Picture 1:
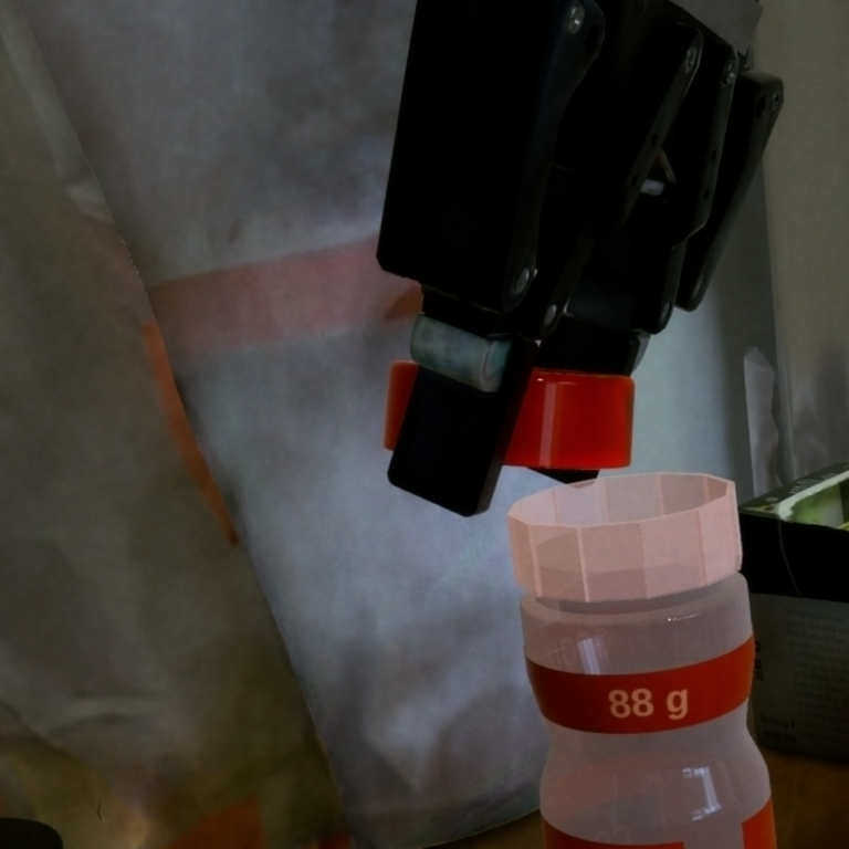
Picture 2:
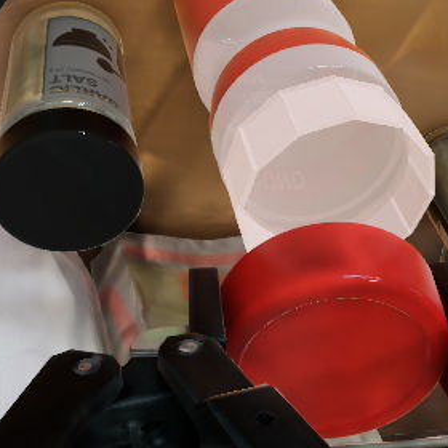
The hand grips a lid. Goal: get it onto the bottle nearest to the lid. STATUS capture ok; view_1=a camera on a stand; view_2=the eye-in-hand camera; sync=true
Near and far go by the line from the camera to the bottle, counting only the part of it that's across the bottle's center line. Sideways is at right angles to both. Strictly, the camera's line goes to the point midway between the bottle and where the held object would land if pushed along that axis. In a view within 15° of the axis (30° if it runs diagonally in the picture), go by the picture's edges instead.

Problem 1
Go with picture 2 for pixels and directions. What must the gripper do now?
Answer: Swing the lid's rear end 7° to the right and 11° further from the camera, pivoting on its leading end. Move the lid 1.26 cm to the right and 2.33 cm nearer to the camera. Then guide it straight on.
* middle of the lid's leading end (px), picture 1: (506, 456)
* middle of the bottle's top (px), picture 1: (620, 498)
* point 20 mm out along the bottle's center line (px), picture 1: (609, 405)
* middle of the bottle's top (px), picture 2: (340, 203)
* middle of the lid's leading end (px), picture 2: (326, 312)
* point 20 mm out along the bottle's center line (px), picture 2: (368, 267)
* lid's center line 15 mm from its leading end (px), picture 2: (333, 356)
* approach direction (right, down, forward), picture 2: [-0.13, -0.69, 0.71]
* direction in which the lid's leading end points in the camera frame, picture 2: [0.05, -0.60, 0.80]
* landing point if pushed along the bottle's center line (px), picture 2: (316, 283)
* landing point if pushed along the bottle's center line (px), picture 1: (511, 498)
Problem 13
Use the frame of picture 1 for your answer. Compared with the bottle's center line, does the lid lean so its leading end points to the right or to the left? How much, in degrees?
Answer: left, 11°
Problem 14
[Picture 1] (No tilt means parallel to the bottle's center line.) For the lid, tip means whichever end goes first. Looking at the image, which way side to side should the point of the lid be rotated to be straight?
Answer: Right
